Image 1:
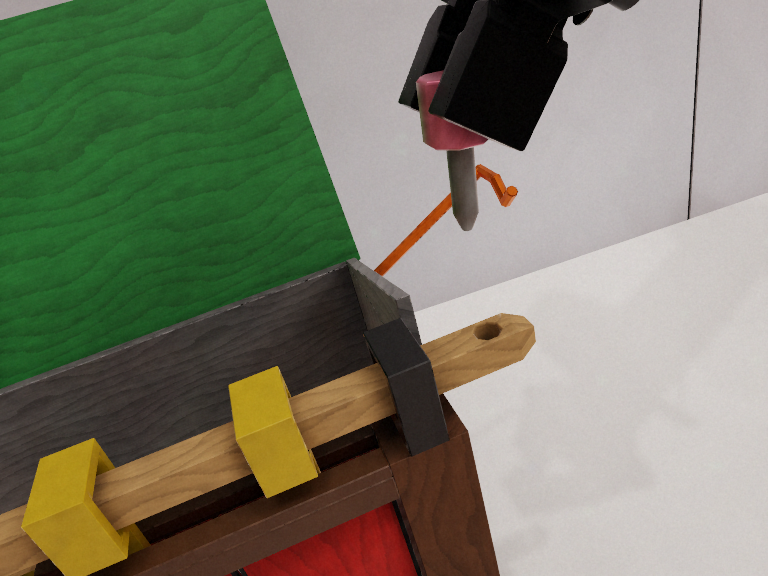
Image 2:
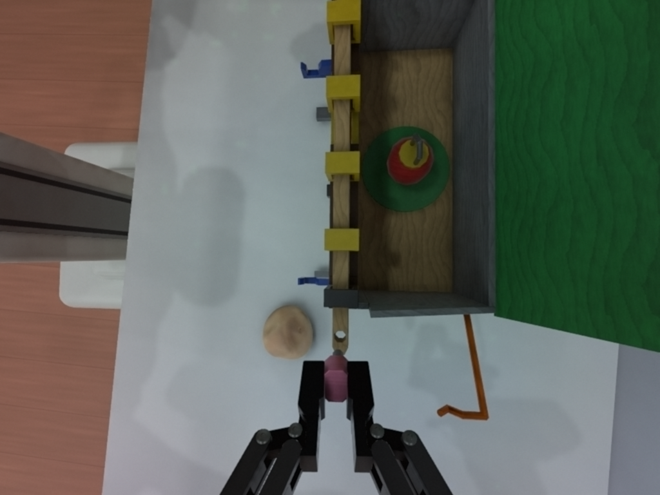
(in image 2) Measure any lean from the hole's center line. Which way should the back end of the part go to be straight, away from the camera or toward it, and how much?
Toward the camera, 4.7 degrees.
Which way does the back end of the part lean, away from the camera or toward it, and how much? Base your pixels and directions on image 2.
Away from the camera, 4.7 degrees.
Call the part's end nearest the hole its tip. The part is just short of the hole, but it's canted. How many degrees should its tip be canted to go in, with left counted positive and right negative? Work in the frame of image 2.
-2.8°
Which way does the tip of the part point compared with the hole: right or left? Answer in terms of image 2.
Left
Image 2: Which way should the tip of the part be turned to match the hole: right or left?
Right
